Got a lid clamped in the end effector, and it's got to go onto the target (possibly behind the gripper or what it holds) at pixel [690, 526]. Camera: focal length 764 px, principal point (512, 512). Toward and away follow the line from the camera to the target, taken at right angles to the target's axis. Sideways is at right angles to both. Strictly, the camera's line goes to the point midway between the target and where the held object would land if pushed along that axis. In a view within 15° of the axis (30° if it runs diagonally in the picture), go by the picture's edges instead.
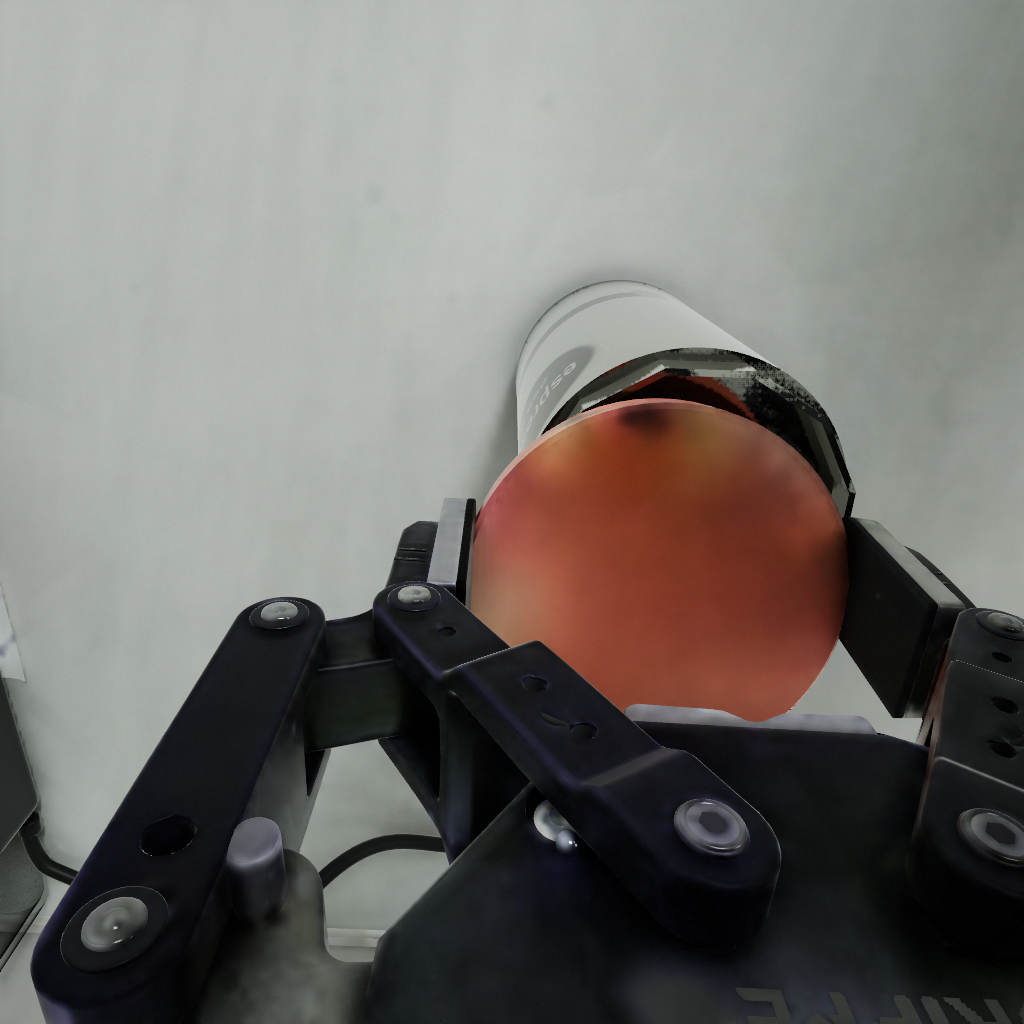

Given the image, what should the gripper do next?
Swing the lid's rear end 4.2° left and 5.7° away from the camera, pivoting on its leading end. Move the lid 12.7 mm right and 3.7 mm towards the camera. Then push it straight on.
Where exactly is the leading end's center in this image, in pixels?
(646, 580)
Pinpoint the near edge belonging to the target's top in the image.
(631, 382)
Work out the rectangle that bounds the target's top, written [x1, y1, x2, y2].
[529, 367, 854, 662]
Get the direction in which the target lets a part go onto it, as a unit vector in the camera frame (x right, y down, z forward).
[0.00, -0.39, 0.92]
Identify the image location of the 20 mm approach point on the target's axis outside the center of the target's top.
(712, 570)
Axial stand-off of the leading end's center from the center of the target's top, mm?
8.0 mm
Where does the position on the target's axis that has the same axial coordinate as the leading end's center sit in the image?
(698, 542)
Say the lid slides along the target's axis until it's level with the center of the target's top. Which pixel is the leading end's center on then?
(640, 563)
